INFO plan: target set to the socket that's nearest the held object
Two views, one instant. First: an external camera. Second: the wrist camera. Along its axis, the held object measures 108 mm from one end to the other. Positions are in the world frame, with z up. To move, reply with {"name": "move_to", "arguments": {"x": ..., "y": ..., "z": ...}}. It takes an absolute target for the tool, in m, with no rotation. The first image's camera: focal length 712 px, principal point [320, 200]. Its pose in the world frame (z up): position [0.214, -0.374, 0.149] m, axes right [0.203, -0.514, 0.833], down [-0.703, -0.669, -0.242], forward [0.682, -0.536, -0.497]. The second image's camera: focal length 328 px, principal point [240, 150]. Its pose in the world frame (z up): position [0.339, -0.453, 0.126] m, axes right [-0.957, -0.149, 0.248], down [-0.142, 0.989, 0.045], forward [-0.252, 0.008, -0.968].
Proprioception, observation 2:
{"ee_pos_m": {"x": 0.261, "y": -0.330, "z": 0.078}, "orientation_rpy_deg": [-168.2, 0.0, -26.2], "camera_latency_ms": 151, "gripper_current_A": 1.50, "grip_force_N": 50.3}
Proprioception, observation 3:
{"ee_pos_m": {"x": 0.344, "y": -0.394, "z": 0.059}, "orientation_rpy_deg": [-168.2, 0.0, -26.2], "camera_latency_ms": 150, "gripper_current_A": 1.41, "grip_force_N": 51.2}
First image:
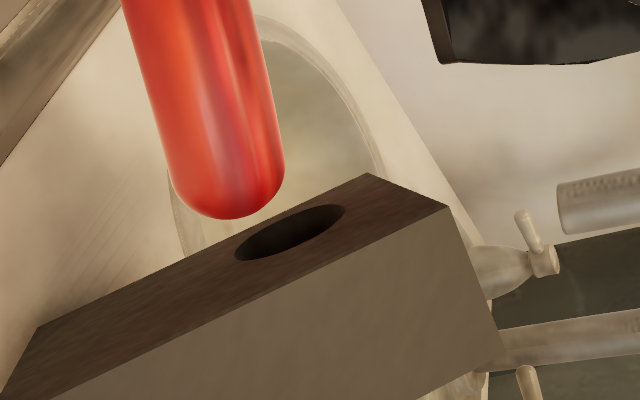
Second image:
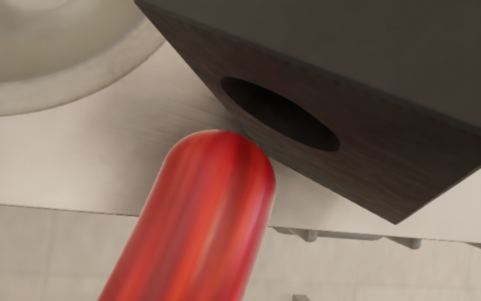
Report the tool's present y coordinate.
-0.394
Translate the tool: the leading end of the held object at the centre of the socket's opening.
{"name": "move_to", "arguments": {"x": 0.341, "y": -0.399, "z": 0.070}}
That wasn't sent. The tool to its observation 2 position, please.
{"name": "move_to", "arguments": {"x": 0.261, "y": -0.330, "z": 0.078}}
